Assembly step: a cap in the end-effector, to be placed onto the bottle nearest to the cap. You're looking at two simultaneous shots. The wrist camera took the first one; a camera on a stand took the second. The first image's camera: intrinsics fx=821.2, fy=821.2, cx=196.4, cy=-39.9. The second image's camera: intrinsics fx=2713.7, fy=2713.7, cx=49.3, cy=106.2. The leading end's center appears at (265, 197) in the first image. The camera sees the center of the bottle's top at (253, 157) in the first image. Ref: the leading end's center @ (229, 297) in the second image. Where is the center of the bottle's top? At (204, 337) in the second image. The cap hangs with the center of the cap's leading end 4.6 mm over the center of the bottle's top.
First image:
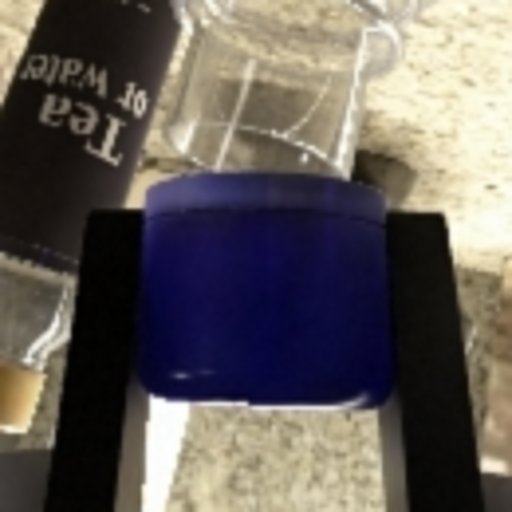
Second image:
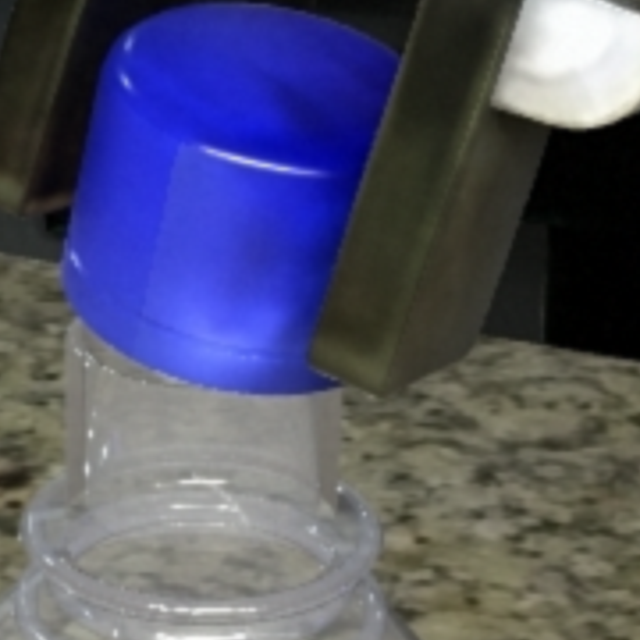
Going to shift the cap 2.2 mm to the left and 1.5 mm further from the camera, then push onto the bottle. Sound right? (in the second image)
No. Tilt the cap's rear end 9° to the left and 10° further from the camera, pivoting on its leading end. Then make that move, and slide it straight on.
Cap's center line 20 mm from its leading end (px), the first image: (264, 372)
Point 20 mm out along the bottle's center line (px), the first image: (213, 317)
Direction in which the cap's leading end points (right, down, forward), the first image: [0.04, -0.89, 0.45]
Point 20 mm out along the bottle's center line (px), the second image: (208, 128)
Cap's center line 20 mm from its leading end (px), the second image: (271, 103)
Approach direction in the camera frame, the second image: [0.00, 0.95, 0.31]
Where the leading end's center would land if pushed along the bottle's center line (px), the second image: (228, 344)
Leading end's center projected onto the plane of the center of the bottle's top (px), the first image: (273, 163)
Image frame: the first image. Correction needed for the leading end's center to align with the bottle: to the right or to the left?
Left
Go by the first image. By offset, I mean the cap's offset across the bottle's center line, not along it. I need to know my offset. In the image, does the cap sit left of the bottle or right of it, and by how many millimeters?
Right of it, 2.6 mm
